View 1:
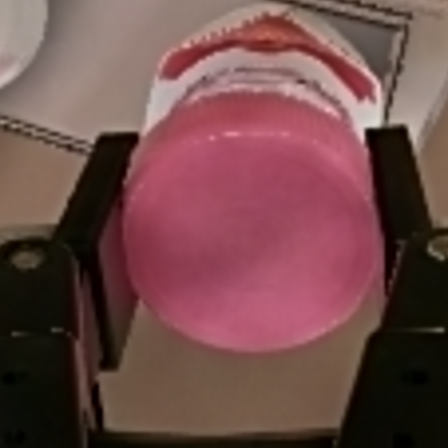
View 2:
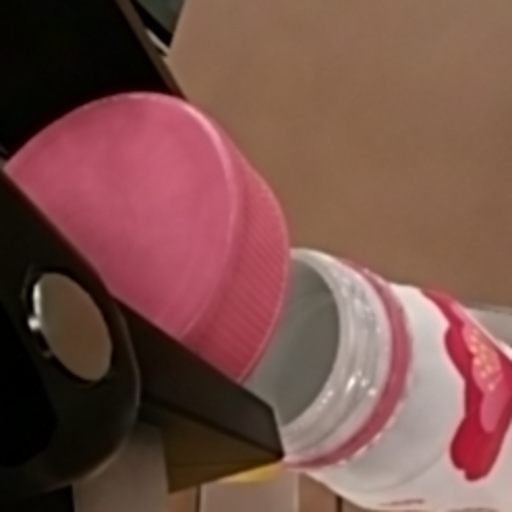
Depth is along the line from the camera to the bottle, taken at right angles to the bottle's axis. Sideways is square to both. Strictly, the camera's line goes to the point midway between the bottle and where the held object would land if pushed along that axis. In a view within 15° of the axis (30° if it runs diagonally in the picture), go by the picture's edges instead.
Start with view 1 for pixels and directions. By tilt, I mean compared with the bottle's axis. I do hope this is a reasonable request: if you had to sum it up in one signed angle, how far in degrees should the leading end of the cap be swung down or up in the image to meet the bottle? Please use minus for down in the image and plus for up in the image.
-16°
